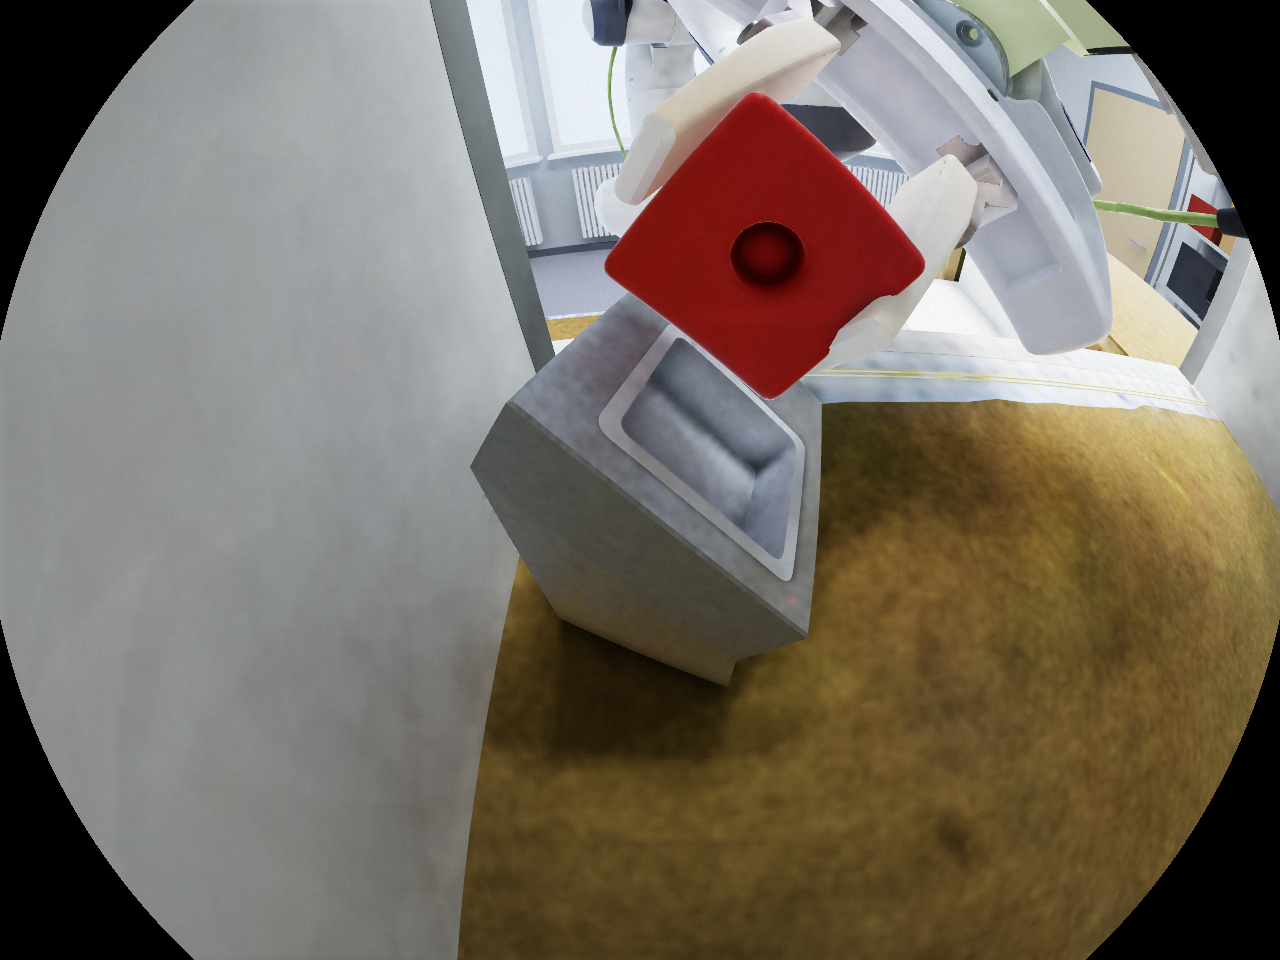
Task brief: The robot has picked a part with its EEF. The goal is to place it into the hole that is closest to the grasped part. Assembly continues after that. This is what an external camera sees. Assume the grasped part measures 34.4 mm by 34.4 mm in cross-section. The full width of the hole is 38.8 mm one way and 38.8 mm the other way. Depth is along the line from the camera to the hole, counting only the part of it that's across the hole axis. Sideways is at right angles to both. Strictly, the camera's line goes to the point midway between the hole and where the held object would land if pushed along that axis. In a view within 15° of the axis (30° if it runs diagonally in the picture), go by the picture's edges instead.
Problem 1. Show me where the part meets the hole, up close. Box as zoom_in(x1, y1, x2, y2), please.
zoom_in(270, 40, 950, 720)
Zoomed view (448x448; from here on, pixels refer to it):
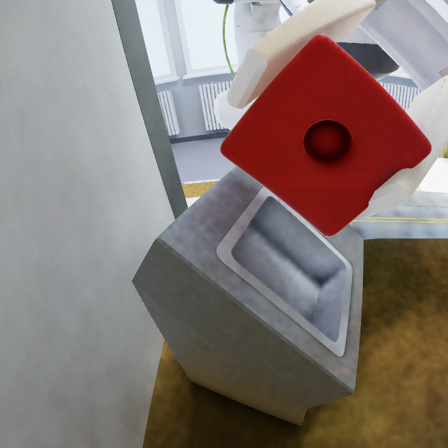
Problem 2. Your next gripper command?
Tilt the part's tail end 5.2° nearer to the camera, pivoting on its leading end. Turn it 7.9° clockwise, as seen from its tail end. Shift the part 22.3 mm toward the bottom of the picture. Then push it straight in.
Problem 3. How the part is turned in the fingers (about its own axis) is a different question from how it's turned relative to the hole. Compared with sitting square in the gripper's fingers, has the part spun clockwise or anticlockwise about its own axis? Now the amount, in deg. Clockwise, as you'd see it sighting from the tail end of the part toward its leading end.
8.4° anticlockwise
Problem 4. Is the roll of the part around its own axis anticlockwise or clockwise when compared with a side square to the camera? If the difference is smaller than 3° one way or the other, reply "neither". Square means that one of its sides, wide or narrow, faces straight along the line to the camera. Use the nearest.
anticlockwise
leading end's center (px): x=279, y=174
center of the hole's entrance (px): x=301, y=260
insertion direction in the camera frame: [-0.56, 0.47, 0.68]
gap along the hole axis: 14.6 mm
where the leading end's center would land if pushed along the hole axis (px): x=249, y=207
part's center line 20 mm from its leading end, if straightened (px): x=329, y=122
